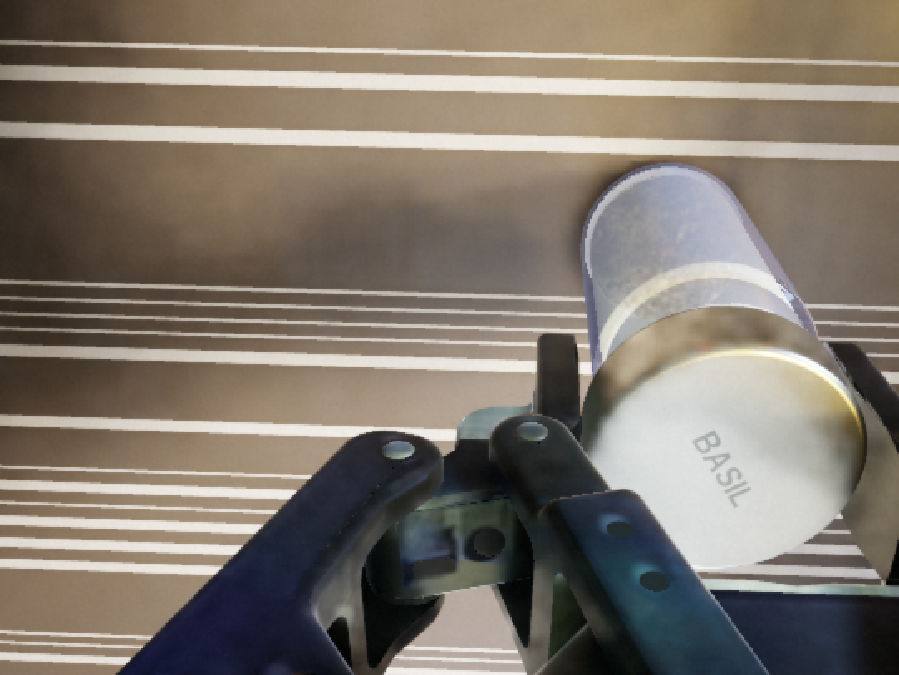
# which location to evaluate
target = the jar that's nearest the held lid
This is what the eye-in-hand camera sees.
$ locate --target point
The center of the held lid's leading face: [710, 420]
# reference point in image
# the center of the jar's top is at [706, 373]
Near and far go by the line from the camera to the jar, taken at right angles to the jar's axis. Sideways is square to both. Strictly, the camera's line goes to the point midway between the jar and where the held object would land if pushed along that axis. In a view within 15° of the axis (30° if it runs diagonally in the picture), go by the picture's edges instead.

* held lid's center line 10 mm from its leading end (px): [720, 455]
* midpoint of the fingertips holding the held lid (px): [690, 375]
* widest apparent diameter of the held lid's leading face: 267 px
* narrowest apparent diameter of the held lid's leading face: 212 px
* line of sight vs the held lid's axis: 36°
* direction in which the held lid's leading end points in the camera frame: [0.02, -0.55, 0.83]
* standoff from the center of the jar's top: 21 mm
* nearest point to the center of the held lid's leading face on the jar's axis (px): [725, 430]
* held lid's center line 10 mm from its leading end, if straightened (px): [720, 451]
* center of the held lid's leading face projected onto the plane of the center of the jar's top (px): [692, 364]
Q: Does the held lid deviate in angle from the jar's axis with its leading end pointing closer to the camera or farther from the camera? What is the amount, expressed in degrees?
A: 4° closer
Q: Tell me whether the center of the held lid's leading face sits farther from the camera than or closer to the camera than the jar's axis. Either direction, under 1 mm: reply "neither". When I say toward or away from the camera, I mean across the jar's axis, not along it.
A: closer
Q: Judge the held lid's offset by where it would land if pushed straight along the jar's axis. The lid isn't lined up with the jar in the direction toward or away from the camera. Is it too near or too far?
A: Too near
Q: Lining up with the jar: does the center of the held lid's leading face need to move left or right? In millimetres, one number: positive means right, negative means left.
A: 2
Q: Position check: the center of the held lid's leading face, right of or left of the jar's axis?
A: left
